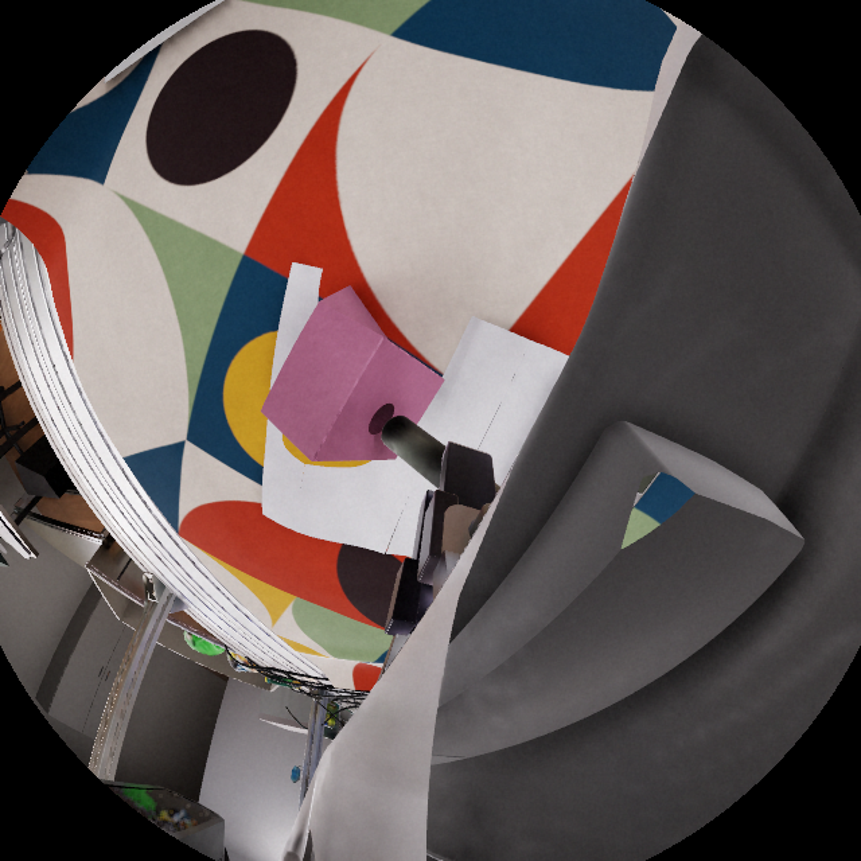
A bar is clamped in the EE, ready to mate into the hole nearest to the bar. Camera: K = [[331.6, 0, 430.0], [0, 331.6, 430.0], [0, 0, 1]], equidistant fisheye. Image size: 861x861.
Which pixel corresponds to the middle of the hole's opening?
(381,419)
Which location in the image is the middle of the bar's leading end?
(389,426)
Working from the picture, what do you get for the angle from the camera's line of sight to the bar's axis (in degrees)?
56°
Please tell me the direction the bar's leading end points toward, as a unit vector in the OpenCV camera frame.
[-0.71, -0.52, 0.47]
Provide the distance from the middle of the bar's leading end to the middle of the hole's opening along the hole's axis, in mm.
4.2 mm
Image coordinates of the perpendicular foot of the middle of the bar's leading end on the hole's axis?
(388,424)
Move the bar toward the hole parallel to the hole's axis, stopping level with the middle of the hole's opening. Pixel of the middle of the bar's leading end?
(382,421)
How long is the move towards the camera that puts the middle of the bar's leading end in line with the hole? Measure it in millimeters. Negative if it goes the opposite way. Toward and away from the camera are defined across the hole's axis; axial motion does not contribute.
1.8
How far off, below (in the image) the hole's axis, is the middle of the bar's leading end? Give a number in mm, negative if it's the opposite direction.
0.4
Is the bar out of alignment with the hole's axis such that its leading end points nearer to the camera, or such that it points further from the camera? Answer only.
Further
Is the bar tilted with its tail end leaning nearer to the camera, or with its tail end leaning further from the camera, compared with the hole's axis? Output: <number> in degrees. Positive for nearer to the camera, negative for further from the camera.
9
